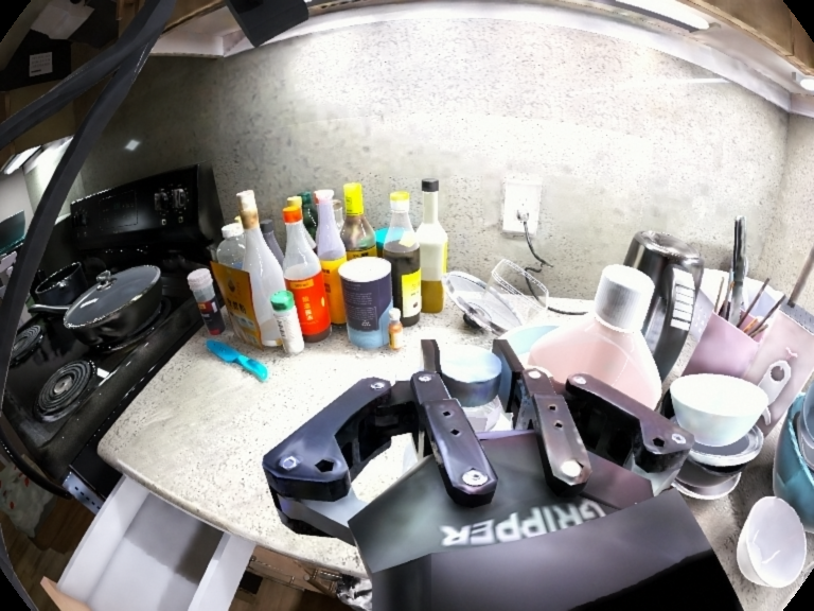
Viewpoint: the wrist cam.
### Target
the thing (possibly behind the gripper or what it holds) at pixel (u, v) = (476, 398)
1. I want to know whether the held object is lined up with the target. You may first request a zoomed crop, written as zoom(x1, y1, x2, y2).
zoom(390, 310, 510, 430)
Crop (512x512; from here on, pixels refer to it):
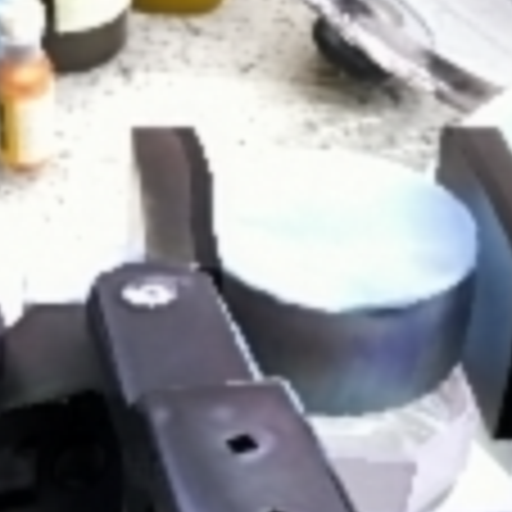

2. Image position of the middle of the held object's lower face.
(322,326)

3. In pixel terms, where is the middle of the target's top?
(370,377)

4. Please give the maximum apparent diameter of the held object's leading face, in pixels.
285 px

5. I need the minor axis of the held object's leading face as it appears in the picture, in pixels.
169 px

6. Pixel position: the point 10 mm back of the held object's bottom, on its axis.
(332,254)

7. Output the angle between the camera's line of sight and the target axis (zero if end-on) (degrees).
43 deg

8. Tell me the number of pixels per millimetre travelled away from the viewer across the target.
6.2

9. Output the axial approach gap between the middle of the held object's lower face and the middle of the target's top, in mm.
7 mm

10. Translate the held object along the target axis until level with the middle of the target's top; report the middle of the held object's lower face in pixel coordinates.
(316,370)

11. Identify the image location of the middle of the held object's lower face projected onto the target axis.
(378,333)

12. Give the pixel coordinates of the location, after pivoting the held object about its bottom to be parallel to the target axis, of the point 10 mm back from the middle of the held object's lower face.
(330,262)

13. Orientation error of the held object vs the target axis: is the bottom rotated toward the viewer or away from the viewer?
Toward

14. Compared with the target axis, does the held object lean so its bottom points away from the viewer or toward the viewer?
Toward
